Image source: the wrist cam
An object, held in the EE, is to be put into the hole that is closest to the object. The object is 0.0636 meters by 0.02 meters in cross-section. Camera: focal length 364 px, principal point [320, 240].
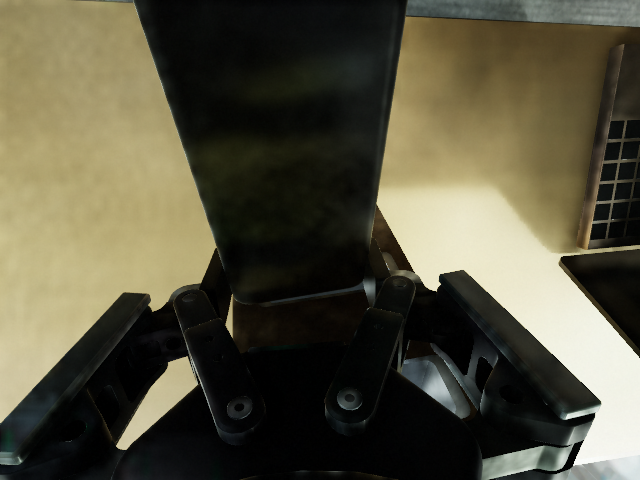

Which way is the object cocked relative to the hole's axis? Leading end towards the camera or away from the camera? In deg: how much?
away, 13 degrees

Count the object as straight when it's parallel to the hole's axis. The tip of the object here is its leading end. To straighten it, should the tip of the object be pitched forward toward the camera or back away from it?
The tip should be pitched forward toward the camera.

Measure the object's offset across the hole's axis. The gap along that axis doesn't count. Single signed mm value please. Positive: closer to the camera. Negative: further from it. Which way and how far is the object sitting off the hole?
8.6

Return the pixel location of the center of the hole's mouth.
[328, 277]

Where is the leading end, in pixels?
[298, 281]

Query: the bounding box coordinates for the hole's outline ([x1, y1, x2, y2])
[264, 254, 396, 303]

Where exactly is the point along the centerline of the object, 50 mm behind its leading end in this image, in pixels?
[292, 215]

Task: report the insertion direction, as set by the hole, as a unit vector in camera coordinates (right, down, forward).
[0.02, 0.77, 0.63]

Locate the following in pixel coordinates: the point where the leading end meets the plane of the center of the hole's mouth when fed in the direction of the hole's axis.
[299, 290]

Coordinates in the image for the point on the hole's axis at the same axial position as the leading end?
[328, 268]
